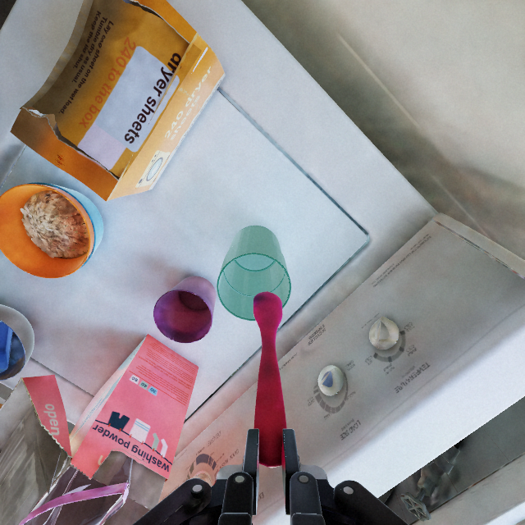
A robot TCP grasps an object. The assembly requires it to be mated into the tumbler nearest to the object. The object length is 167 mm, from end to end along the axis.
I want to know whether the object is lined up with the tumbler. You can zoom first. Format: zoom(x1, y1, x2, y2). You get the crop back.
zoom(170, 190, 360, 380)
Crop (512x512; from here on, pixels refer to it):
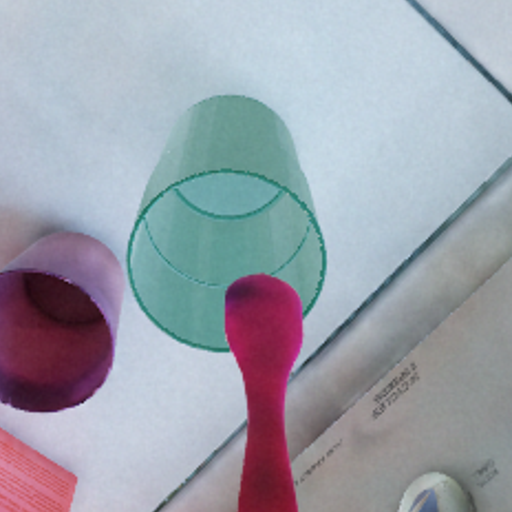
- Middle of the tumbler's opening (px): (226, 265)
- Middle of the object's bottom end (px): (262, 276)
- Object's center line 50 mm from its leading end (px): (265, 363)
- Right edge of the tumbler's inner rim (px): (321, 263)
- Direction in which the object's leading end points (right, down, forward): [0.00, -0.48, 0.88]
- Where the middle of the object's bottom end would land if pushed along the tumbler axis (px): (261, 263)
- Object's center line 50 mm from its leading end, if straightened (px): (266, 344)
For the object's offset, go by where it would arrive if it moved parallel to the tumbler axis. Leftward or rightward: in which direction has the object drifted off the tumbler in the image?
Rightward
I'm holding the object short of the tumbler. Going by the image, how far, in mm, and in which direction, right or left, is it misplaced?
13.7 mm, right
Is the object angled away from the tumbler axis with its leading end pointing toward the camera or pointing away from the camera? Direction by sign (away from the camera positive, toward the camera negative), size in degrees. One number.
-8
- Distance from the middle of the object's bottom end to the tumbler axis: 13.7 mm
